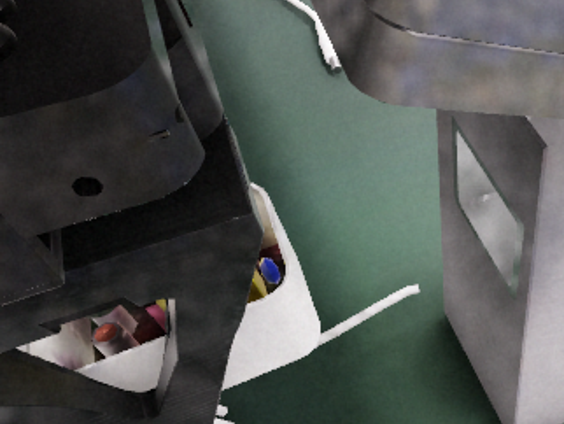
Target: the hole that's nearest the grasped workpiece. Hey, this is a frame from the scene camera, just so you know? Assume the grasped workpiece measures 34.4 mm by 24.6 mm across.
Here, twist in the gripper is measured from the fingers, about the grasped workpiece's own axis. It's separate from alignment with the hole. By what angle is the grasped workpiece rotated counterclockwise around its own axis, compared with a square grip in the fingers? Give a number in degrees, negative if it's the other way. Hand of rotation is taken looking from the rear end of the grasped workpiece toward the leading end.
0
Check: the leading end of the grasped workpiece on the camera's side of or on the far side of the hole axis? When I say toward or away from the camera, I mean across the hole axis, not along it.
Camera's side
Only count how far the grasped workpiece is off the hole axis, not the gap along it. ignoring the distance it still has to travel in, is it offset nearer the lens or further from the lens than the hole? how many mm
nearer the lens, 7.5 mm
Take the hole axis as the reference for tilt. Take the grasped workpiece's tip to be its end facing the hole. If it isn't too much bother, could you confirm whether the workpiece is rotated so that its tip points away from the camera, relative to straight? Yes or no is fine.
No
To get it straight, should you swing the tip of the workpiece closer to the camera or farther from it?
farther
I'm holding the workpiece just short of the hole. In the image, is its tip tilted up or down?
Up
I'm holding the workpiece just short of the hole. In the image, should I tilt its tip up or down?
Down
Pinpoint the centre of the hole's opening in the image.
[484, 210]
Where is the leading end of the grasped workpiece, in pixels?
[297, 262]
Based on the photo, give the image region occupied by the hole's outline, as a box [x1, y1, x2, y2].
[456, 129, 517, 292]
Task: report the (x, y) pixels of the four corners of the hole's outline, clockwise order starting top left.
[456, 129], [517, 223], [512, 292], [457, 200]
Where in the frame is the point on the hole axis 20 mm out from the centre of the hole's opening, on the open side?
[408, 233]
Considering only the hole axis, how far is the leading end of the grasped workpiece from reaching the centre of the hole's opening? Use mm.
46.7 mm
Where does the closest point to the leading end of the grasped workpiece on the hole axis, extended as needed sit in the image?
[297, 267]
